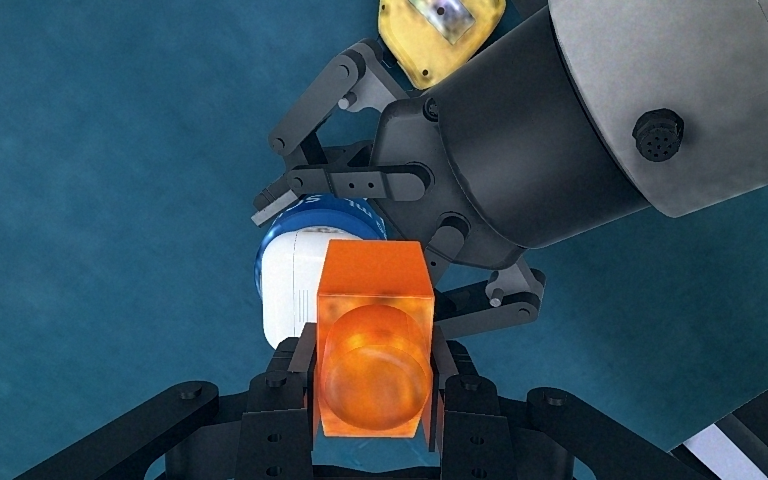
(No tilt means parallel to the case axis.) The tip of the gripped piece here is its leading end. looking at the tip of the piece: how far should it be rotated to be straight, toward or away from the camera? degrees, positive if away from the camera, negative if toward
+1.8°
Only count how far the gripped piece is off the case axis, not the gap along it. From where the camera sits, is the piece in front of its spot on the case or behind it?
in front
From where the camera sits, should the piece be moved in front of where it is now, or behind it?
behind
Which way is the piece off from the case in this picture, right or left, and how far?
Right, 20.9 mm
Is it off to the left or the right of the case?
right
